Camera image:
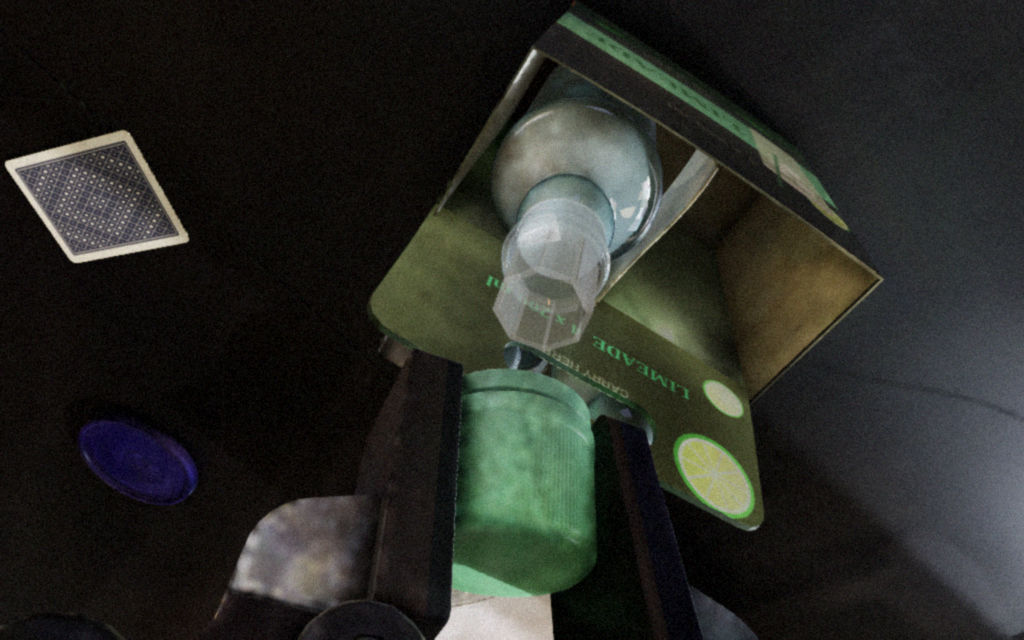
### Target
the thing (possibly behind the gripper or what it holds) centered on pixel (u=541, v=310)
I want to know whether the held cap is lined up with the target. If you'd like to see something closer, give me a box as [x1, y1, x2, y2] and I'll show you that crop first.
[220, 120, 730, 630]
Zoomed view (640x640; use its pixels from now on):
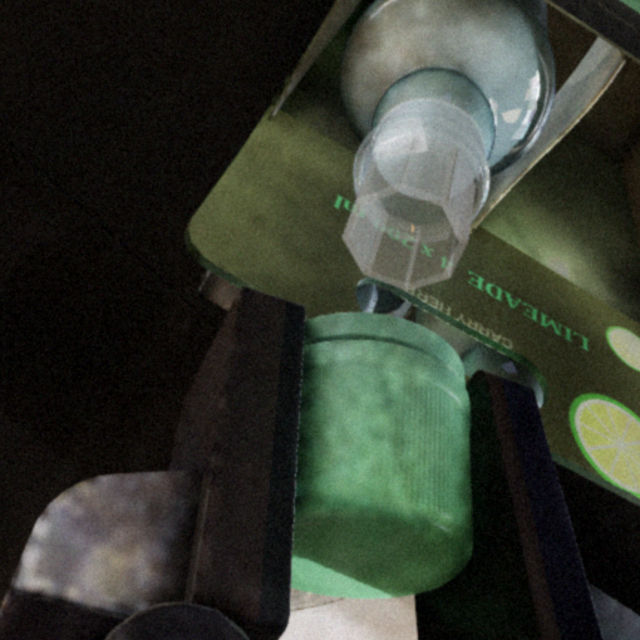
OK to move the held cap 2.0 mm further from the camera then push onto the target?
Not yet. Swing the held cap's back end 9.6° to the left and 10.5° nearer to the camera, pivoting on its leading end. Then make that move, and slide it straight on.
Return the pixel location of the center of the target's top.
(403, 239)
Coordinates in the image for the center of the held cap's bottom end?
(363, 375)
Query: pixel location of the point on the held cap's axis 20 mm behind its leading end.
(352, 533)
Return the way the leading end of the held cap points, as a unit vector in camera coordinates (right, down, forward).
[0.05, -0.72, 0.70]
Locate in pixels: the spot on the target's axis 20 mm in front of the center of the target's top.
(383, 315)
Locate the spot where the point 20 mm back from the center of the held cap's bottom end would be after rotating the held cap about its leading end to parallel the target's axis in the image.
(326, 509)
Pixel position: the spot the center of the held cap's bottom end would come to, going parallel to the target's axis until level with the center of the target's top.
(403, 228)
